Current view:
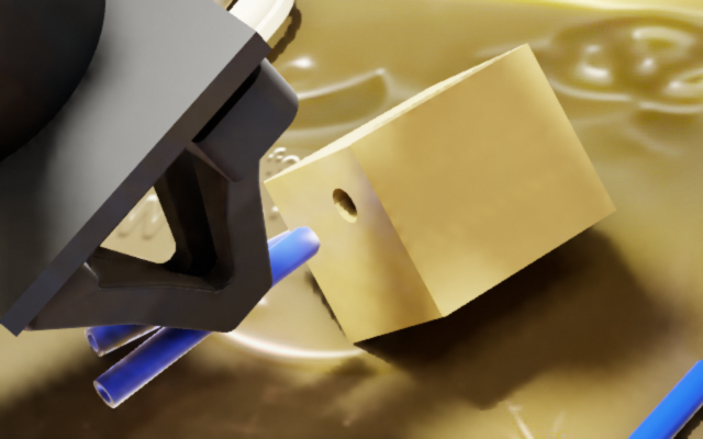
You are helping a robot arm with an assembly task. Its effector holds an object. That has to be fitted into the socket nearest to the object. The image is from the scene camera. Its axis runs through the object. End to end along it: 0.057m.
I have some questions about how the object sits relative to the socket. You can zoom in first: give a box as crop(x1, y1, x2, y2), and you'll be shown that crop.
crop(210, 150, 360, 300)
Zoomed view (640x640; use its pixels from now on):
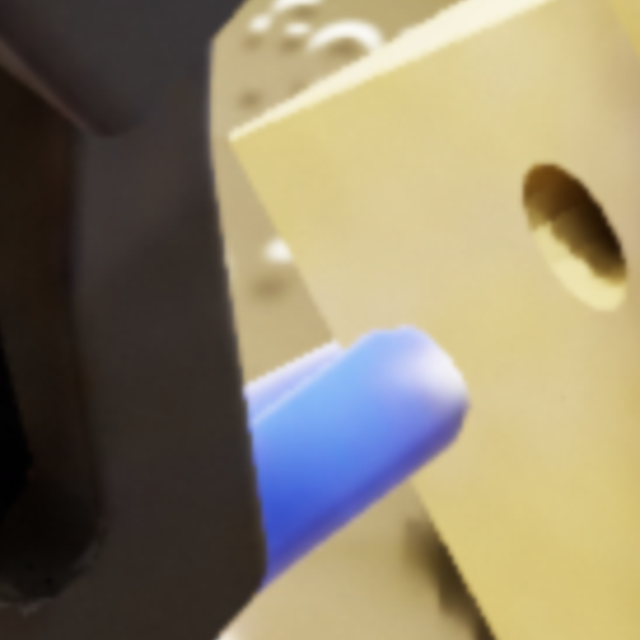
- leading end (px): [440, 367]
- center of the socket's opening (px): [575, 236]
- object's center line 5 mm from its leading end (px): [364, 425]
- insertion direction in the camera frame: [0.76, -0.45, 0.46]
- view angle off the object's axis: 70.0 degrees
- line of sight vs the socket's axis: 62.3 degrees
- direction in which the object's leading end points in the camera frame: [0.74, -0.57, 0.36]
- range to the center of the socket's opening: 58.0 cm
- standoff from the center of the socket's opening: 9 mm
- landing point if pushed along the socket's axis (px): [582, 283]

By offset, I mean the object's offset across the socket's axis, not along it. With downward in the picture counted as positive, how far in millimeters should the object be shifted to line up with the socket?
-2 mm

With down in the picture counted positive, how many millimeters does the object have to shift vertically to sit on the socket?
-2 mm

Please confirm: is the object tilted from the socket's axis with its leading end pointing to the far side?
no

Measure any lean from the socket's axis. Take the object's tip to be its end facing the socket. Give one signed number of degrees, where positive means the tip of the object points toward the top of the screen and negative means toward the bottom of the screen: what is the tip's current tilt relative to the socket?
6.4

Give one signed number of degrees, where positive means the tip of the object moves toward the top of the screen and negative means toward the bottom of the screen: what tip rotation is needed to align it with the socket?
-6.4

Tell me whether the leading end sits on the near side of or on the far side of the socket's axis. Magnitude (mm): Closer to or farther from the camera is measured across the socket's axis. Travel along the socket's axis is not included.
far side, 2 mm

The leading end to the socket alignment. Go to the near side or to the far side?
near side
